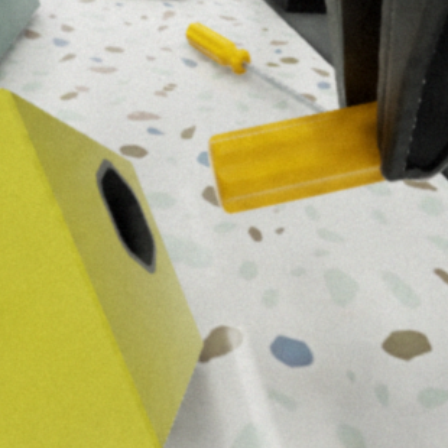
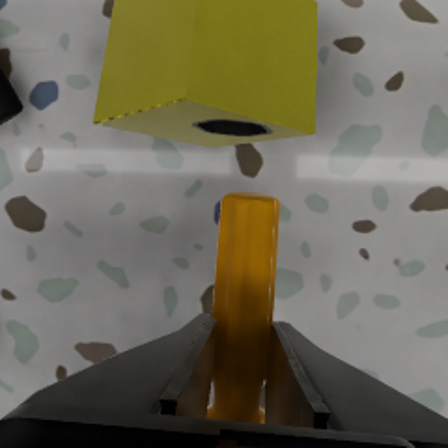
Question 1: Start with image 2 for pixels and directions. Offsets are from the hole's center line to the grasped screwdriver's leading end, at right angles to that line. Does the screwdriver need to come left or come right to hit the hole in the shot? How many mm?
Left, 7.1 mm
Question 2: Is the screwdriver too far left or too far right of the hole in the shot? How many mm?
Right, 7.1 mm
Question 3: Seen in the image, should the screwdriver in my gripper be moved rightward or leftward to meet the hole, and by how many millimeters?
Leftward, 7.1 mm
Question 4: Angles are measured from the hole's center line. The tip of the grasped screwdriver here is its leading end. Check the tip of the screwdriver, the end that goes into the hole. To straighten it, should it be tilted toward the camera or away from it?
Away from it
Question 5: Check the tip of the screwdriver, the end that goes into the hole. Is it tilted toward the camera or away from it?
Toward the camera
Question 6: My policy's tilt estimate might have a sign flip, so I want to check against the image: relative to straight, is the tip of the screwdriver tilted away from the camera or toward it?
The tip is tilted toward the camera.
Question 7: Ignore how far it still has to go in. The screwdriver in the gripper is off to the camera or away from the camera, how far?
Away from the camera, 2.7 mm.
